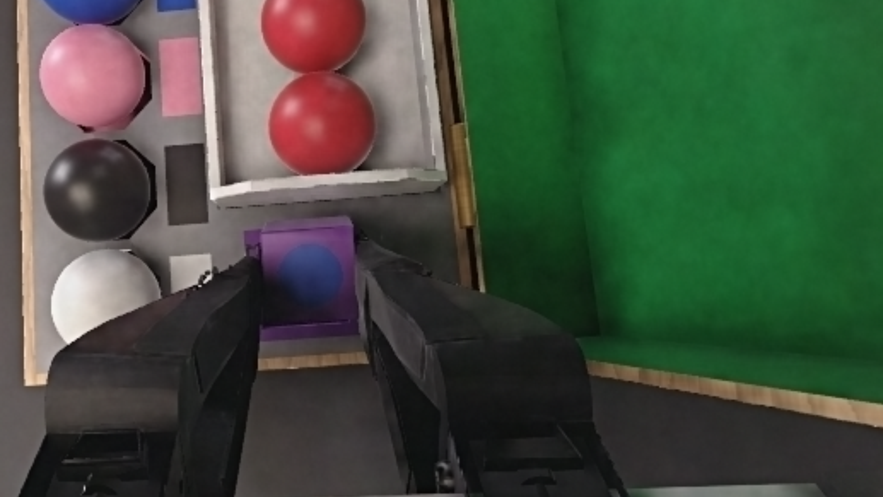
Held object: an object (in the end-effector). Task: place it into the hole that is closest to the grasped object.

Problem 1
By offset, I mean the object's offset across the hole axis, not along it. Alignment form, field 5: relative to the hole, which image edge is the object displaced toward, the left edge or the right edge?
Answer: Right edge
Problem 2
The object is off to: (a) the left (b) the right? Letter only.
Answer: b
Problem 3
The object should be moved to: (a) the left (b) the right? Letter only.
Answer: a
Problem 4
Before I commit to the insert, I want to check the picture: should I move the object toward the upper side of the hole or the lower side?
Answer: Move it toward the lower side in the picture.
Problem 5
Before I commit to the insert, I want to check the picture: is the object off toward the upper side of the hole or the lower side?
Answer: It's off toward the upper side in the picture.
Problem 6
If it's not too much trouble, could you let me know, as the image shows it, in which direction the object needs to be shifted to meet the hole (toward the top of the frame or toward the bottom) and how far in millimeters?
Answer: Toward the bottom of the frame, 5.9 mm
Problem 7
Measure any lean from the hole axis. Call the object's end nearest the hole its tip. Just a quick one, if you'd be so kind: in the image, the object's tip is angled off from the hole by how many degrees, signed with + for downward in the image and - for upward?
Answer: -12°
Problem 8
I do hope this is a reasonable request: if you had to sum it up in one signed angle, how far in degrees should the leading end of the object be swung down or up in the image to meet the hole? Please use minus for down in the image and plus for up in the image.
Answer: -12°
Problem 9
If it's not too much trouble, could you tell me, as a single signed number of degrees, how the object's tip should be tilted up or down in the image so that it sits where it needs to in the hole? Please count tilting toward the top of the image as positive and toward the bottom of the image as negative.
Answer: -12°
